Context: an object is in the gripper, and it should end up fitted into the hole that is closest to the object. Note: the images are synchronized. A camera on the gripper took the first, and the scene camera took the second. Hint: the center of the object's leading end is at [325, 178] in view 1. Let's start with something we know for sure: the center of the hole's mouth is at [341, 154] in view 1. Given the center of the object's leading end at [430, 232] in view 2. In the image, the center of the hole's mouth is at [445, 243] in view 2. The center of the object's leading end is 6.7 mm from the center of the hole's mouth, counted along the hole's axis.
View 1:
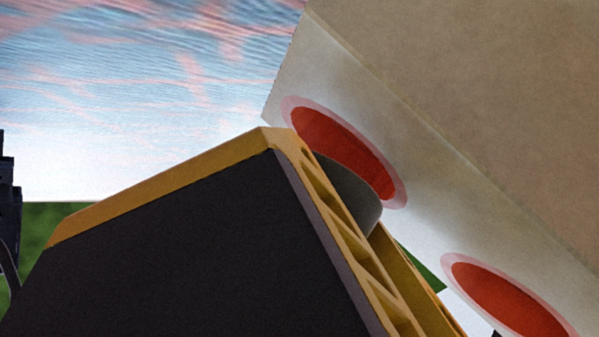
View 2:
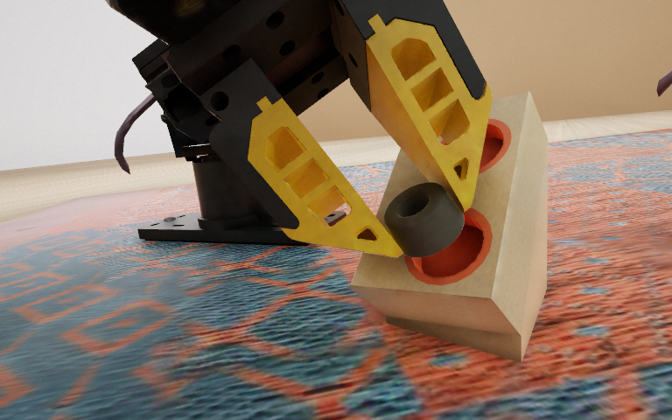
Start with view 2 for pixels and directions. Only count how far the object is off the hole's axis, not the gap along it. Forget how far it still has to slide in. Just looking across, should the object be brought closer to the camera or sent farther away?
closer

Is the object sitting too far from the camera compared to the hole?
Yes

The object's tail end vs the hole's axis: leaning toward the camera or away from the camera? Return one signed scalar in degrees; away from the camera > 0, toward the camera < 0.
11

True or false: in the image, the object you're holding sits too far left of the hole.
True

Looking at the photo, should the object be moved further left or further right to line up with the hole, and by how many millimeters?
Further right, 2 mm
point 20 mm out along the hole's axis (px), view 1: [275, 228]
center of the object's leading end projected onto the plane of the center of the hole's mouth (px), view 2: [438, 242]
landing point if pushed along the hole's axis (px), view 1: [346, 154]
